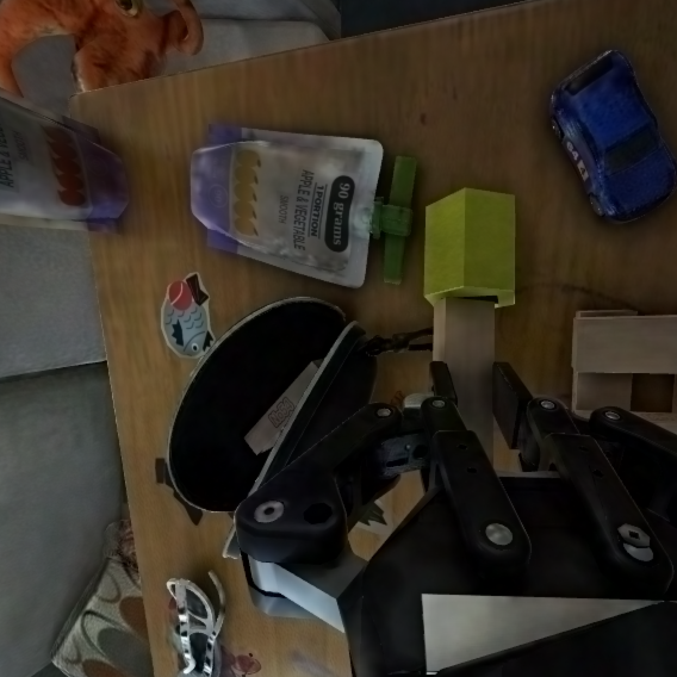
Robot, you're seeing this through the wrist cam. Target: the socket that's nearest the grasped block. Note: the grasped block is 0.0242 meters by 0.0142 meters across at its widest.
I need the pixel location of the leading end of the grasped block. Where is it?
x=463, y=302

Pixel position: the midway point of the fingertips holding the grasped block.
x=467, y=380

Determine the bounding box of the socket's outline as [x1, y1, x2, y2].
[440, 295, 498, 305]

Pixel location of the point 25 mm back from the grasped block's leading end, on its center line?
x=462, y=356

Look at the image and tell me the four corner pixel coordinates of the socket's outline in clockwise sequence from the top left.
x=440, y=298, x=497, y=295, x=498, y=303, x=446, y=305

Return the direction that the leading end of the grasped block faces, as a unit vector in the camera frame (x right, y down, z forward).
[0.02, -1.00, 0.06]

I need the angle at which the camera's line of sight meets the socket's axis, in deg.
76

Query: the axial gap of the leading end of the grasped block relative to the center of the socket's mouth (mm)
1

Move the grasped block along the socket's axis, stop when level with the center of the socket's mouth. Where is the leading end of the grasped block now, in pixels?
x=463, y=299

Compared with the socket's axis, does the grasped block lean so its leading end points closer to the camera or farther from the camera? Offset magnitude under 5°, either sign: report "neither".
neither

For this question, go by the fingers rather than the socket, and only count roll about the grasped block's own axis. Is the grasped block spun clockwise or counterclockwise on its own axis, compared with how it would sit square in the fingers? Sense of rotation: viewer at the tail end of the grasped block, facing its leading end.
clockwise

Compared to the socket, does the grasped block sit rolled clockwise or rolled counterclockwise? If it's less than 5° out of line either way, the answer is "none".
clockwise

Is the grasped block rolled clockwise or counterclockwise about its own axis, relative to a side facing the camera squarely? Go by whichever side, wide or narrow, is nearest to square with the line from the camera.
clockwise

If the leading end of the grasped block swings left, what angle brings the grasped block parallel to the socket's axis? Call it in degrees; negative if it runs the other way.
0

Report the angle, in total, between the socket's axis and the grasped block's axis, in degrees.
1
